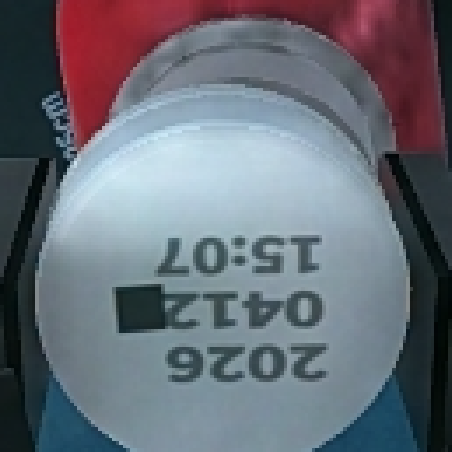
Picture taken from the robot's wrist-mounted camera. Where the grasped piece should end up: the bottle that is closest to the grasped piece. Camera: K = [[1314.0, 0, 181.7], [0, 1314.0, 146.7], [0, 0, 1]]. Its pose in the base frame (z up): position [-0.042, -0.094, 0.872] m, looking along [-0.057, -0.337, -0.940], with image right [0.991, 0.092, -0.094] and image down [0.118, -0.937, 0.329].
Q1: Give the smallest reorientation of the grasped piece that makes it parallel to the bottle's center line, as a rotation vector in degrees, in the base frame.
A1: [5, -5, 0]

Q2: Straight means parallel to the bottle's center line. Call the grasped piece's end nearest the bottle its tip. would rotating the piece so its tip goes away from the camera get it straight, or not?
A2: no

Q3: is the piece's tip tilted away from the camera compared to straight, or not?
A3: yes

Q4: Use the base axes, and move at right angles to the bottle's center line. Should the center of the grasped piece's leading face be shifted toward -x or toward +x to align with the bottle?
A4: +x

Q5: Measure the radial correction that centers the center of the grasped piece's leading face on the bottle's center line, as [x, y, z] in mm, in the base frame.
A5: [2.1, 1.0, 0.0]

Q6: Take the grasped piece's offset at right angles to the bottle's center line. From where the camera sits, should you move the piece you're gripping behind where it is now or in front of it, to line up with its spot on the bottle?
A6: In front

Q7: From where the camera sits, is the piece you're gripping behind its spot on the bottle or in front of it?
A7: Behind

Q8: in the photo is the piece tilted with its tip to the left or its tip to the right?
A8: left

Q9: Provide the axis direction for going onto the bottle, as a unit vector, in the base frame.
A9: [0.00, 0.00, -1.00]

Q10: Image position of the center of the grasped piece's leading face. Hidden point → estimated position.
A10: [219, 252]

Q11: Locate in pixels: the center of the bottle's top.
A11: [243, 207]

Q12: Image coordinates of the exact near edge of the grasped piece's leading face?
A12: [242, 84]

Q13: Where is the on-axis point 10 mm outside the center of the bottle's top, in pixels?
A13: [238, 239]

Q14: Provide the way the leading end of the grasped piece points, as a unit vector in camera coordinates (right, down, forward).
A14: [0.00, -0.26, 0.97]

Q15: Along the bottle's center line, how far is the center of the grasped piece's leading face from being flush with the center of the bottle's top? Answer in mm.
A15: 12.2 mm

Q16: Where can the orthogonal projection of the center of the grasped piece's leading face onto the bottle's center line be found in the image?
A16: [237, 246]

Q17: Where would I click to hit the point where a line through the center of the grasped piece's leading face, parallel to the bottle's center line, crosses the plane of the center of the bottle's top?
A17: [225, 213]

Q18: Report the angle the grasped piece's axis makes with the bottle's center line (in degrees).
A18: 7
